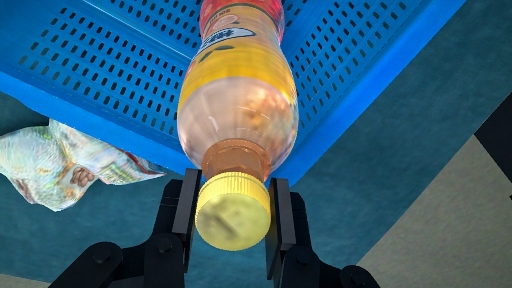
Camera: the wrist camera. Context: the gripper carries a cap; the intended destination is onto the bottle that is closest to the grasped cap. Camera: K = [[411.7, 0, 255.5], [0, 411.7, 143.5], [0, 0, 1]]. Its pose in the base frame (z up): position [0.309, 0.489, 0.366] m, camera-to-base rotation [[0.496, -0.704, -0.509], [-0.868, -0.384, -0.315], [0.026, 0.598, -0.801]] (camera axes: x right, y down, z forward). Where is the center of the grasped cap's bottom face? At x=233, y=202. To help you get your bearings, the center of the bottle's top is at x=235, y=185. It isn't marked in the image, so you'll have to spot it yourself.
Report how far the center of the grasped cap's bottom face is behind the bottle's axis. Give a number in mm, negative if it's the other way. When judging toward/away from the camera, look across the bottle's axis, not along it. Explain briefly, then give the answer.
Leading end at x=233, y=202, bottle at x=235, y=185
Gap along the axis ≈ 8.1 mm
Pushed straight on, it lands at x=234, y=189
Its miss has a component of 3.2 px away from the viewer
Scale that way ≈ 1.7 px/mm
Offset = 3.2 / 1.7 = 1.9 mm
=> +1.9
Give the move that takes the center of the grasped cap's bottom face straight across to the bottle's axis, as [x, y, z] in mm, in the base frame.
[1.9, 0.3, 0.0]
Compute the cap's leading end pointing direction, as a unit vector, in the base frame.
[-0.14, -0.07, -0.99]
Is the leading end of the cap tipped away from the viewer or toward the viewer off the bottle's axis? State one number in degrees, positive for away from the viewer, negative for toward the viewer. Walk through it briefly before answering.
If it were straight, the cap would be seen about 45° from end-on
It's seen about 36° from end-on
Its rear end leans 45 - 36 = 9° toward the viewer, so its leading end points away from the viewer
=> +9
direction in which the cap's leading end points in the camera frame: [-0.04, -0.47, 0.88]
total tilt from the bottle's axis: 9°
